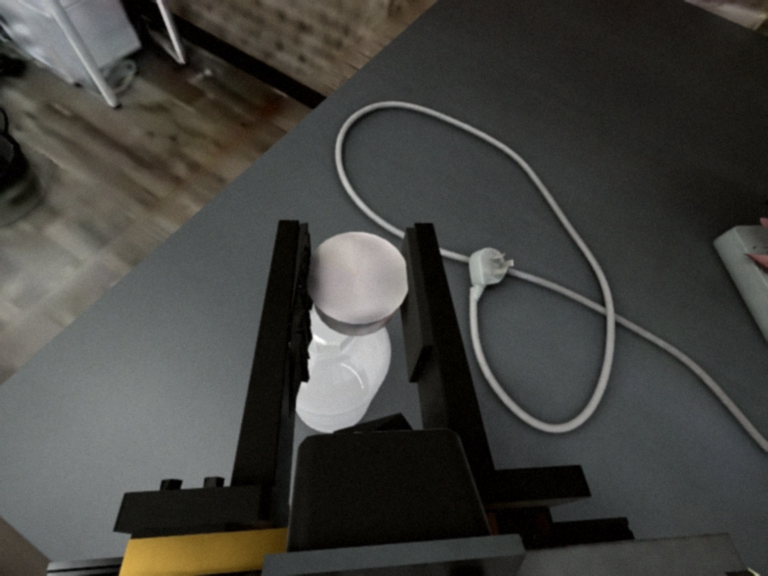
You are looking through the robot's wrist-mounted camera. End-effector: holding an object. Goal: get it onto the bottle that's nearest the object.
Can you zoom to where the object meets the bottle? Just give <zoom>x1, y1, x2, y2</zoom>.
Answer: <zoom>230, 220, 430, 420</zoom>
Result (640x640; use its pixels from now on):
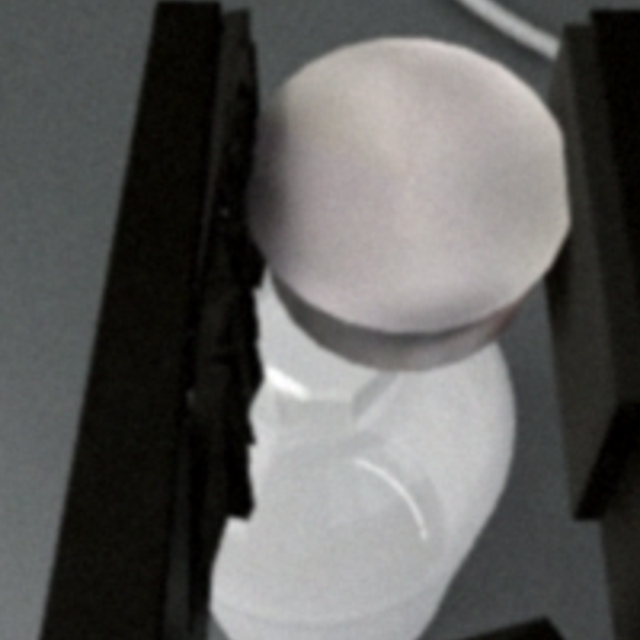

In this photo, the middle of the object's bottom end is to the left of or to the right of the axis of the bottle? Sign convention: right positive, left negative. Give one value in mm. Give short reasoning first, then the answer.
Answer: Leading end at (403, 243), bottle at (314, 314)
Gap along the axis ≈ 32.1 mm
Pushed straight on, it lands at (392, 337)
Its miss has a component of 78.7 px right
Scale that way ≈ 7.16 px/mm
Offset = 78.7 / 7.16 = 11.0 mm
Final answer: 11.0

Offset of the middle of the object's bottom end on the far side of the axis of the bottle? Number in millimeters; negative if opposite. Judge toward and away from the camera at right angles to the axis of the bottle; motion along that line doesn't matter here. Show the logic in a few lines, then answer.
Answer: Leading end at (403, 243), bottle at (314, 314)
Gap along the axis ≈ 32.1 mm
Pushed straight on, it lands at (392, 337)
Its miss has a component of 21.6 px to the near side
Scale that way ≈ 6.71 px/mm
Offset = 21.6 / 6.71 = 3.2 mm
Final answer: -3.2

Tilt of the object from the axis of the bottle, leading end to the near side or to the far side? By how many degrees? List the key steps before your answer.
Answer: If it were straight, the object would be seen about 24° from end-on
It's seen about 25° from end-on
Its upper end leans 25 - 24 = 1° to the far side, so its leading end points to the near side
Final answer: Near side, 1 degree
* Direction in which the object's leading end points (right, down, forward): [-0.11, 0.44, 0.89]
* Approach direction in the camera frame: [-0.11, 0.43, 0.90]
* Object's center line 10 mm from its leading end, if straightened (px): (407, 205)
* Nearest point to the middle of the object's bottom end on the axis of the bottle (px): (309, 215)
